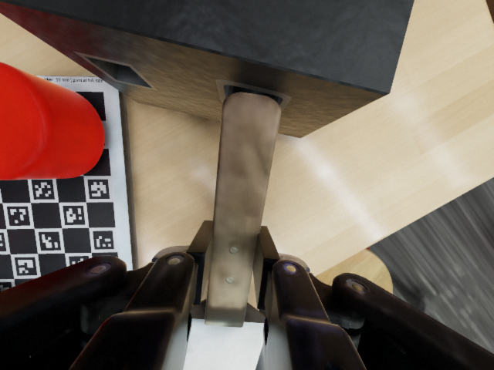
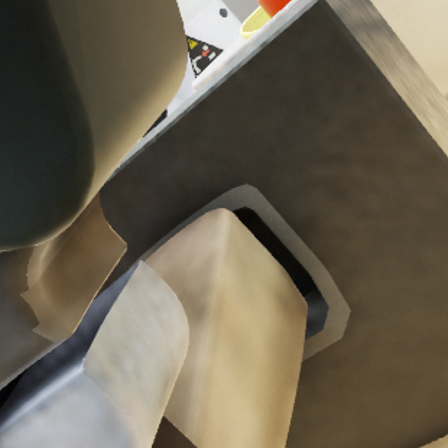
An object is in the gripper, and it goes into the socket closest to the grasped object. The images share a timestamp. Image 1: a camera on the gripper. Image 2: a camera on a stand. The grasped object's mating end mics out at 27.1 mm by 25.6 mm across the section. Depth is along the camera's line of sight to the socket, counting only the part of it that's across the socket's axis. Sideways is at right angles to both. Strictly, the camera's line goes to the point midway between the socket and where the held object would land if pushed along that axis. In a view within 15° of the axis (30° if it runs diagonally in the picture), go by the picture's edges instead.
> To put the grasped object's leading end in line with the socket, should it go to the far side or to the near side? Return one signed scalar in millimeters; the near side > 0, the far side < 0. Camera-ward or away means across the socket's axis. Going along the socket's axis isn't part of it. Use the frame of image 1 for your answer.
-3.8
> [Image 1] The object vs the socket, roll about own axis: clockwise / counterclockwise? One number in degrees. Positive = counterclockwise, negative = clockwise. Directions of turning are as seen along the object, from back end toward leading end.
-0.3
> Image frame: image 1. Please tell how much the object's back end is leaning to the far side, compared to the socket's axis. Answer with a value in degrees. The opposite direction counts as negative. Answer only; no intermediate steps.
0.5
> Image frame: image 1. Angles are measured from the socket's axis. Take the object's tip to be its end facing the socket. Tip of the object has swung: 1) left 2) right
1
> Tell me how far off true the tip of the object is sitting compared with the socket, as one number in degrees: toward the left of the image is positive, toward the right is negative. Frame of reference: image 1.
4.2°
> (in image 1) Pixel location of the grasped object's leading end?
(251, 103)
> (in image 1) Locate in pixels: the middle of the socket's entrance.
(251, 103)
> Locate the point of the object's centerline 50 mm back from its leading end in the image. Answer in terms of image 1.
(239, 202)
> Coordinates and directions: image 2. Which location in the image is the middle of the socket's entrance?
(241, 296)
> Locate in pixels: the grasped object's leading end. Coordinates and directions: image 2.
(226, 284)
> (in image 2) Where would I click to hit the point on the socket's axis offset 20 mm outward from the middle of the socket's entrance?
(213, 358)
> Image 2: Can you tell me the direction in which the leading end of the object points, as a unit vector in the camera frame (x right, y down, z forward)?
[0.15, -0.44, 0.88]
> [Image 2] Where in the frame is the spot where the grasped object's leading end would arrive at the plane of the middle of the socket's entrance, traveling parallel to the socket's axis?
(227, 280)
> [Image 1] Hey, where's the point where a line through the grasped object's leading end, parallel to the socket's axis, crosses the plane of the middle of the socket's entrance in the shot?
(252, 100)
